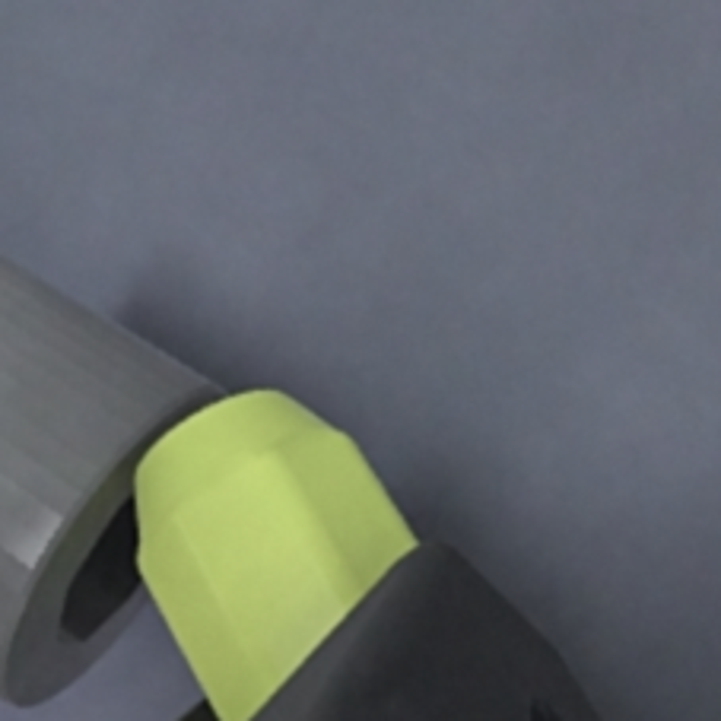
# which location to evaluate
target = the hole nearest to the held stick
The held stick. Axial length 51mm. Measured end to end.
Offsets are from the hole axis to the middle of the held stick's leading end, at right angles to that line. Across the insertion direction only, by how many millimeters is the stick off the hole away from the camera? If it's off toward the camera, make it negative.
-10.9 mm
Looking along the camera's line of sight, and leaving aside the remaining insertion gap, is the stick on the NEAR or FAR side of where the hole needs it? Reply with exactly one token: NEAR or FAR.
NEAR
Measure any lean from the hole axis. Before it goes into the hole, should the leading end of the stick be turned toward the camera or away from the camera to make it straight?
toward
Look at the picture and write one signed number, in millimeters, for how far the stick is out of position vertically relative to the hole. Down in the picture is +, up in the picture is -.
-11.7 mm
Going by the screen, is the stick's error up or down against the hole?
The error is up on the screen.
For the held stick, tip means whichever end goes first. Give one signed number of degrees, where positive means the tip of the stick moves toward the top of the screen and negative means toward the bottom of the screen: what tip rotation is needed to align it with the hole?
-26
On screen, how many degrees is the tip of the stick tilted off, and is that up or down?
26°, up
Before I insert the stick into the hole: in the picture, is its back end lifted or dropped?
Dropped
